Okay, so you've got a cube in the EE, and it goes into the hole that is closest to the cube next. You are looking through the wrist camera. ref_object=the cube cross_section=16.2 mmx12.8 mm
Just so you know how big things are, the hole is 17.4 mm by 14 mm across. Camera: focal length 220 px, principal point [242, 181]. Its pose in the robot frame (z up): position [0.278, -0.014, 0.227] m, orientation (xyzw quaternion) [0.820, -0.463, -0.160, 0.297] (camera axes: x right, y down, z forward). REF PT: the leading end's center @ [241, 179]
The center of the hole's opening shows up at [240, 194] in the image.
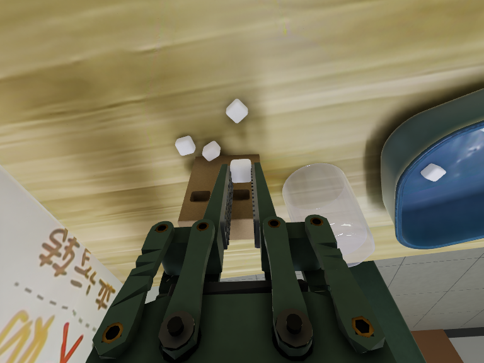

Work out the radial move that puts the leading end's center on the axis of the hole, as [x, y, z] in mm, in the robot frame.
[-1.3, 2.0, -6.7]
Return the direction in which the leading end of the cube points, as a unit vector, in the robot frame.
[-0.81, -0.57, 0.16]
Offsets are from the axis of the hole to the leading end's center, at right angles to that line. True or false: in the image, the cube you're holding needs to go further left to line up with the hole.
True
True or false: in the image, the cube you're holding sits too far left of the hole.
False
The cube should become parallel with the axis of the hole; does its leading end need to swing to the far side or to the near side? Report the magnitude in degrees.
Far side, 9°
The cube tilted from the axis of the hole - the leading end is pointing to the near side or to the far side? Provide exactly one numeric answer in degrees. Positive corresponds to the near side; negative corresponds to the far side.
+9
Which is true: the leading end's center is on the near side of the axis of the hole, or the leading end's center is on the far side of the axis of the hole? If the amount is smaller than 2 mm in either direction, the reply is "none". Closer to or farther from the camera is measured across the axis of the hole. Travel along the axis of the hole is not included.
Near side
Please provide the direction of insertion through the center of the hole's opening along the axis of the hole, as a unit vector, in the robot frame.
[-0.83, -0.55, 0.00]
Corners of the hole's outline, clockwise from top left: [230, 189], [249, 189], [250, 199], [230, 200]
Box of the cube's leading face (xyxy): [231, 175, 251, 184]
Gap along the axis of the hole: 22.5 mm
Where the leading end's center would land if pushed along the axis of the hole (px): [242, 199]
